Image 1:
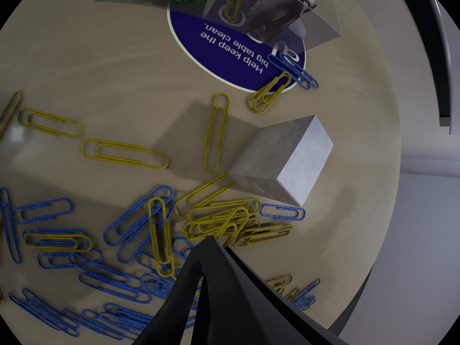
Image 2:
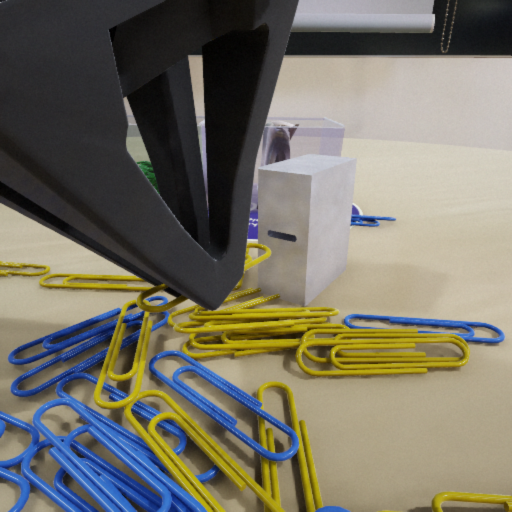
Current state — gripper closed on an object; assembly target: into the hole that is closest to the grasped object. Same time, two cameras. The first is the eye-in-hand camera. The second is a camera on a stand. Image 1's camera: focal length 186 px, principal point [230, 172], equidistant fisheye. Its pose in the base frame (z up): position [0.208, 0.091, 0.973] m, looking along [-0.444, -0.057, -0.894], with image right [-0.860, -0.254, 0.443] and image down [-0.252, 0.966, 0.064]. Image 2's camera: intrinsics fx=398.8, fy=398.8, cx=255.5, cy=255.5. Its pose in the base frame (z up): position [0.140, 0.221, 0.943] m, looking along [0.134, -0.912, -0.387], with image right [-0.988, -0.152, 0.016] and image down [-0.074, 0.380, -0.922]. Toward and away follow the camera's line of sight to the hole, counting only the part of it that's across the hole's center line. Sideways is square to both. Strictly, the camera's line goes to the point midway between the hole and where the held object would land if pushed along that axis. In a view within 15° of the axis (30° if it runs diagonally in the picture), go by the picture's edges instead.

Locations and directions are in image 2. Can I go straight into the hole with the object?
No. Roll the object 5° counterclockwise, as seen from its back end. Then guide it straight in.
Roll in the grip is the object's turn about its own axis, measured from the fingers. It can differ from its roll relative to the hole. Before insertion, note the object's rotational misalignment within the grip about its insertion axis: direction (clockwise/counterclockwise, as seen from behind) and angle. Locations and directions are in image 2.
Clockwise, 5°
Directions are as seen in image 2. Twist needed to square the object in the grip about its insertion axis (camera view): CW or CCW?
CCW
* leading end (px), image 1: [245, 208]
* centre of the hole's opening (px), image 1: [259, 187]
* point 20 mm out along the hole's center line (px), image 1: [236, 219]
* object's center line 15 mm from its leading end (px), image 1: [228, 232]
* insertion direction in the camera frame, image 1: [0.59, -0.77, 0.24]
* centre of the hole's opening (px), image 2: [281, 236]
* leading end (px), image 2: [263, 246]
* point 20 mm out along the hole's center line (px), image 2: [249, 253]
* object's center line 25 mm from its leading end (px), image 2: [214, 272]
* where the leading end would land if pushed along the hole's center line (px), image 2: [282, 235]
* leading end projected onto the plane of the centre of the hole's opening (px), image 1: [259, 188]
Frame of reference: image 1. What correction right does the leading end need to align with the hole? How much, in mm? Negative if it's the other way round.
-0.3
